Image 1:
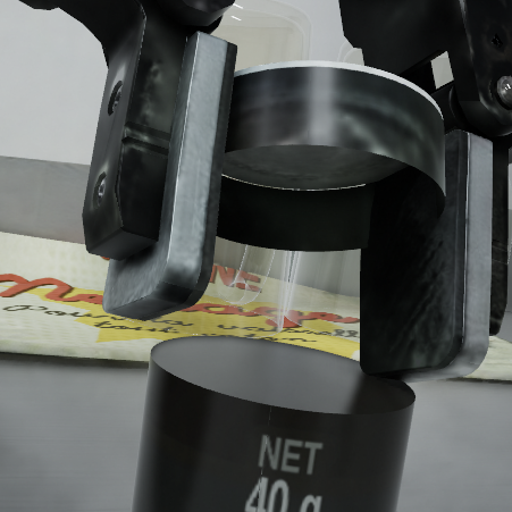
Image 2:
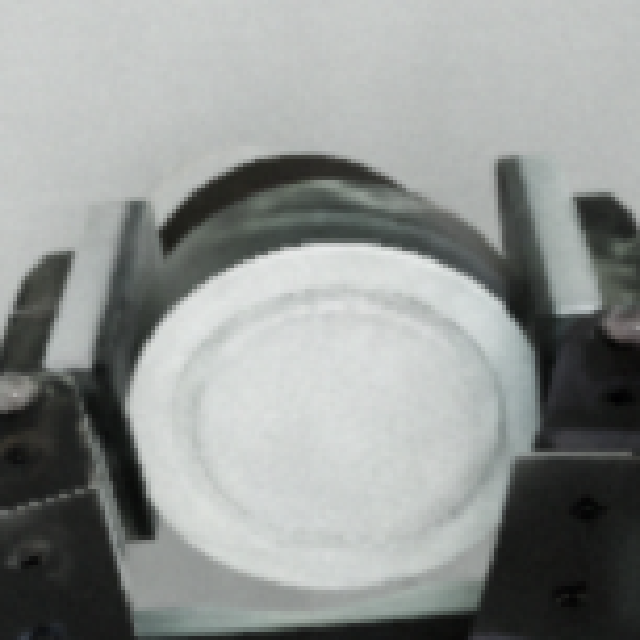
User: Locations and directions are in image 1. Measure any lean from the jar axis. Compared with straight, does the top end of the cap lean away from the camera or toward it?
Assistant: away
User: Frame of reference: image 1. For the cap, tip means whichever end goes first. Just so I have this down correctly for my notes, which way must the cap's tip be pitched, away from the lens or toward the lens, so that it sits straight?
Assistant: Away
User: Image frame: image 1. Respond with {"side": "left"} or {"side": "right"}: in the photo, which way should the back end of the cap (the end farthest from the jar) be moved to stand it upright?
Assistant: {"side": "right"}
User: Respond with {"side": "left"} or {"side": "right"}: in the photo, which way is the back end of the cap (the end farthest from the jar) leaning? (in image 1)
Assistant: {"side": "left"}
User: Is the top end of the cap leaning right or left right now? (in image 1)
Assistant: Left
